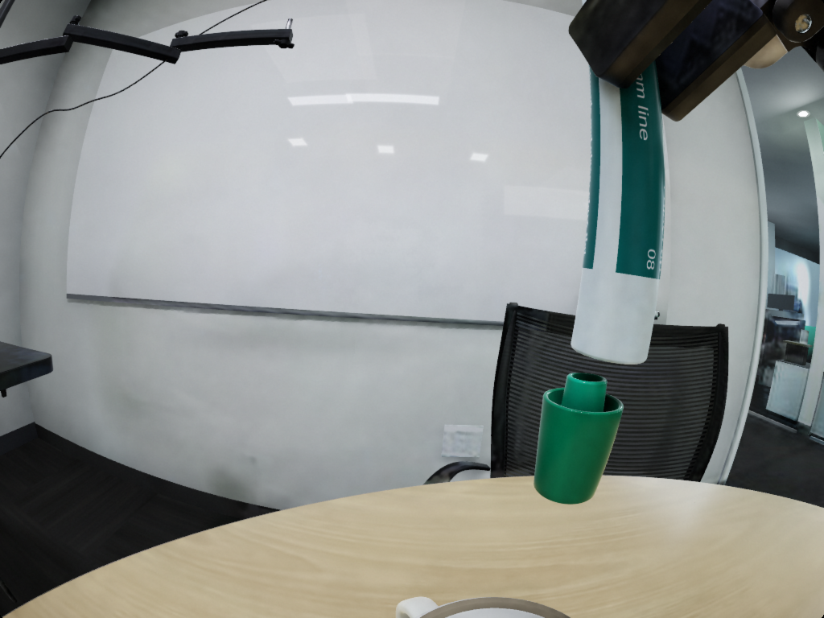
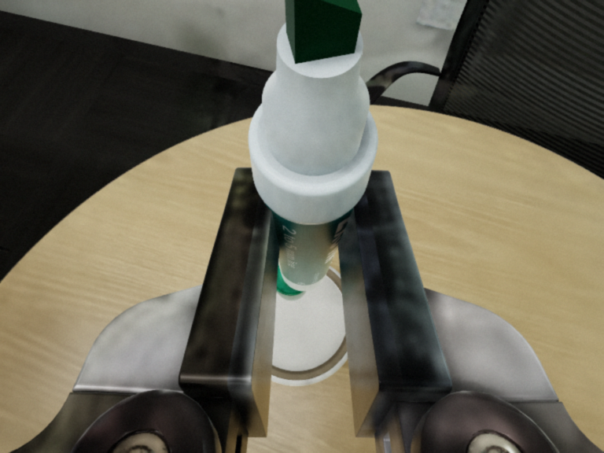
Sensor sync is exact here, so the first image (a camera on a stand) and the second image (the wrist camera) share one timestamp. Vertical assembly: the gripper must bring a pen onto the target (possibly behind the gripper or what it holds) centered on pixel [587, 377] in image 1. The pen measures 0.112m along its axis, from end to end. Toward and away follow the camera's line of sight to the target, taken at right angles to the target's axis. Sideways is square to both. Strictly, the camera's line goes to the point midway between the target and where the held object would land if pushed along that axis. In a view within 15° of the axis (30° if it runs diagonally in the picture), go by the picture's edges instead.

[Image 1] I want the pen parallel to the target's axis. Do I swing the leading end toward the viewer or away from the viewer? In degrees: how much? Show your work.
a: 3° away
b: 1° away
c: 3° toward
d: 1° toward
If it were straight, the pen would be seen about 81° from end-on
It's seen about 78° from end-on
Its top leans 81 - 78 = 3° toward the viewer, so its leading end points away from the viewer
Answer: c
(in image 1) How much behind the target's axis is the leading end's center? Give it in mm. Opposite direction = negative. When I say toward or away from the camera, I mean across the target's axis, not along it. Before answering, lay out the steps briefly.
Image 1: leading end at (608, 353), target at (587, 377)
Image 2: leading end at (303, 268), target at (290, 270)
Let g be the gap along the axis, d the offset away from image 1's camera, and s the offset to the right in image 1
s ≈ 4.0 mm
In image 1 it looks 6.0 mm out along the axis: 0.97 g + 0.22 d - 0.01 s = 6.0
In image 2 it looks 5.2 mm across the axis (right is positive): 0.79 d + 0.61 s = 5.2
Solving: g = 5.4 mm, d = 3.5 mm
Answer: 3.5
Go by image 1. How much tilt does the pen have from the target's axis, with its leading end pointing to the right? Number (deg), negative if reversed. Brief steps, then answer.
Leading end at (608, 353)
50 mm back along its center line: (627, 132)
If it were straight, that would be at (614, 137)
The difference has a component of 12.4 px to the right
At about 4.14 px/mm, that's 12.4 / 4.14 = 3.0 mm
Its top leans asin(3.0 / 50) = 3° that way, so its leading end points to the left
Answer: -3
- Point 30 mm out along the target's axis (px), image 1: (600, 238)
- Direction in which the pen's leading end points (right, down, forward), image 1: [-0.08, 0.98, 0.17]
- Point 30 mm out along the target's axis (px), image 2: (288, 246)
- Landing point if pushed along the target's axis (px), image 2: (303, 271)
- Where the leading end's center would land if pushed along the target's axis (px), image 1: (605, 376)
